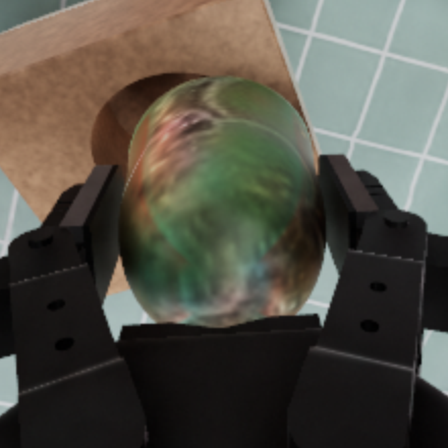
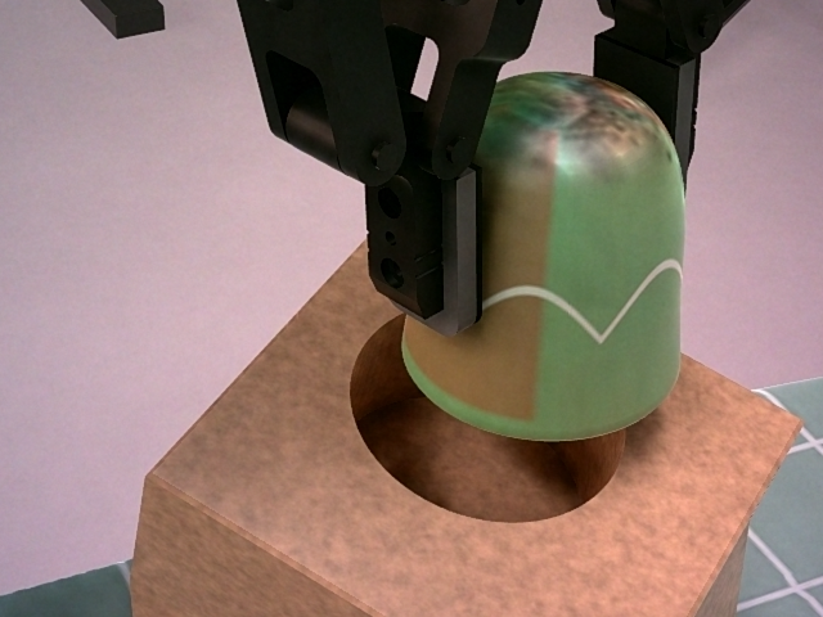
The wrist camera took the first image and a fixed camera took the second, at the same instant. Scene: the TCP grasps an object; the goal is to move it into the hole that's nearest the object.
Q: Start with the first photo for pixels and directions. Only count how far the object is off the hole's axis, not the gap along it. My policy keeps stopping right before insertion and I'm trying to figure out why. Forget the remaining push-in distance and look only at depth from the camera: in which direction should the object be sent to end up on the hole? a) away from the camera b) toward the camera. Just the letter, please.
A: a
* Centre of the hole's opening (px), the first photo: (181, 148)
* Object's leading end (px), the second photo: (540, 352)
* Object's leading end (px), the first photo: (221, 162)
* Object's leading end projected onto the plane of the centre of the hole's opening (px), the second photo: (530, 378)
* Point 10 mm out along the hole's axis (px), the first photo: (180, 168)
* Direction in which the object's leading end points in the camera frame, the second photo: [-0.02, 0.80, 0.60]
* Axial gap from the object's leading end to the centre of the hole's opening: 9.0 mm
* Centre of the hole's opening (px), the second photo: (489, 406)
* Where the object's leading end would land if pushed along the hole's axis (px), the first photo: (220, 145)
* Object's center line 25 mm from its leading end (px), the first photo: (222, 200)
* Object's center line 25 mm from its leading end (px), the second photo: (547, 258)
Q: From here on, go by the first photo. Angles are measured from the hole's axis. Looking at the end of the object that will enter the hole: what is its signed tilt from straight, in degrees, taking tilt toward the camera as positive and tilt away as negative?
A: -15°
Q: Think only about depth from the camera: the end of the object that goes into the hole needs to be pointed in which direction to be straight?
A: Toward the camera
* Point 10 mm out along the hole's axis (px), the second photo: (499, 377)
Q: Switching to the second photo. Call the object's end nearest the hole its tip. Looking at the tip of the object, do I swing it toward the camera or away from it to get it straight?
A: Away
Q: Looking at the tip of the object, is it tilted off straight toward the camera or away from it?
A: Toward
